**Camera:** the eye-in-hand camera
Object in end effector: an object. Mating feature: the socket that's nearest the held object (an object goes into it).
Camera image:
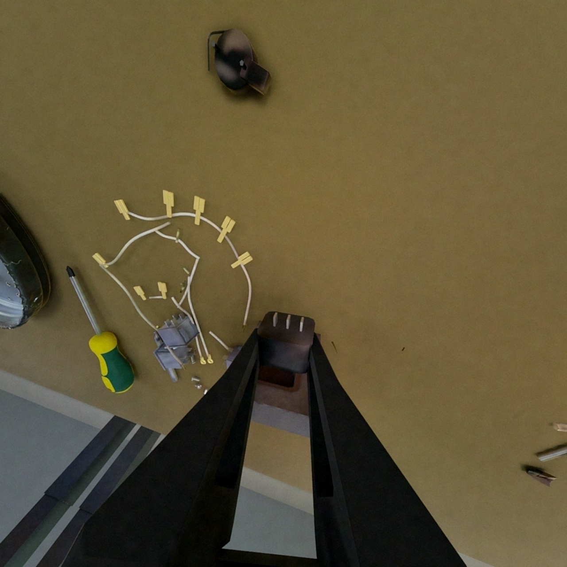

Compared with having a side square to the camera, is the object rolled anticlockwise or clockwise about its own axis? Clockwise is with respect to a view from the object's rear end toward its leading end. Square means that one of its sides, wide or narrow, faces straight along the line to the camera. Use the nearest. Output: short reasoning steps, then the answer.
Across its leading end, its midline runs from (263, 348) to (310, 359)
Square to the camera, that would run from (261, 352) to (310, 354)
So it's rolled about 11° clockwise
Answer: clockwise

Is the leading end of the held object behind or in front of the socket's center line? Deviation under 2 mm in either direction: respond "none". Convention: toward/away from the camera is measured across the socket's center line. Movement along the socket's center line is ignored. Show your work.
Leading end at (286, 353), socket at (276, 368)
Gap along the axis ≈ 36.1 mm
Pushed straight in, it lands at (279, 389)
Its miss has a component of 19.4 px toward the viewer
Scale that way ≈ 1.32 px/mm
Offset = 19.4 / 1.32 = 14.7 mm
Answer: in front

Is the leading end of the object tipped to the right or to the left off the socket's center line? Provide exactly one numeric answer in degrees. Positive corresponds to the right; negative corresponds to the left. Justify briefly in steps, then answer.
Leading end at (286, 353)
20 mm back along its center line: (287, 328)
If it were straight, that would be at (290, 328)
The difference has a component of 3.6 px to the left
At about 1.9 px/mm, that's 3.6 / 1.9 = 1.9 mm
Its rear end leans asin(1.9 / 20) = 5° that way, so its leading end points to the right
Answer: 5

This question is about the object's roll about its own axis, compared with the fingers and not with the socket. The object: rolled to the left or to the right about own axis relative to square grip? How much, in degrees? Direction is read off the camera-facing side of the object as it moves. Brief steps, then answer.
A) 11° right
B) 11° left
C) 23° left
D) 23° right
Across its leading end, its midline runs from (263, 348) to (310, 359)
Square in the fingers, that would run from (261, 352) to (310, 355)
So it's rolled about 11° to the left
Answer: B

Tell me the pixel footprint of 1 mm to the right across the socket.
1.3

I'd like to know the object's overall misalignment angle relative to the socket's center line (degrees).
6°
